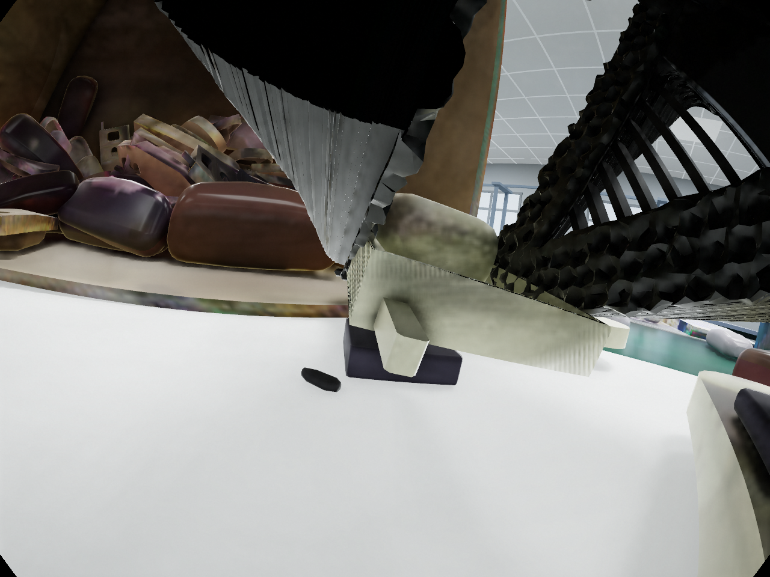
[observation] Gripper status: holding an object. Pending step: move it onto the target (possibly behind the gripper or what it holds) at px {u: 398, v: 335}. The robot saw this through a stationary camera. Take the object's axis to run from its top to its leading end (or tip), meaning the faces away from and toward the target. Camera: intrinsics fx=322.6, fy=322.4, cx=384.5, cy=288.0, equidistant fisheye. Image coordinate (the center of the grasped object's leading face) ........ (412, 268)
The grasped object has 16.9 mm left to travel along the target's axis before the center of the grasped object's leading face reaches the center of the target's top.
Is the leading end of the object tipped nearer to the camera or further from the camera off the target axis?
Further
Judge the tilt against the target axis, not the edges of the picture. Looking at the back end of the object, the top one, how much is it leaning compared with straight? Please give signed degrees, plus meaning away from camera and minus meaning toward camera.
-5.9°
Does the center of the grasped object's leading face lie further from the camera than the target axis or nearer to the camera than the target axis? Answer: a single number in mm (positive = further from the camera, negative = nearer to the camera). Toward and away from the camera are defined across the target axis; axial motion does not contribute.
-0.1
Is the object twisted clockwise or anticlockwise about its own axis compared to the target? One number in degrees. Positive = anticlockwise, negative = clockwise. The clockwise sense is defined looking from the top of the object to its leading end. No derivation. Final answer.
0.6
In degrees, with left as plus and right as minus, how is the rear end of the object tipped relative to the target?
-9.3°
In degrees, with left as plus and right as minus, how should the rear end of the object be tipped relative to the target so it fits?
+9.3°
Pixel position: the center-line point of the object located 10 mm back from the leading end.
(426, 228)
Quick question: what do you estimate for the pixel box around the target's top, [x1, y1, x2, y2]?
[345, 316, 466, 358]
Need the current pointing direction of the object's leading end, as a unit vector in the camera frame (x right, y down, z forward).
[-0.31, 0.92, 0.23]
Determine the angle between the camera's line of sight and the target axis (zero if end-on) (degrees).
75.2
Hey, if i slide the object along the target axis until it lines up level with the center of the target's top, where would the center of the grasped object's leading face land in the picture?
(400, 336)
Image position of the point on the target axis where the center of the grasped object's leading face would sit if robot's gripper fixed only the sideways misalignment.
(409, 267)
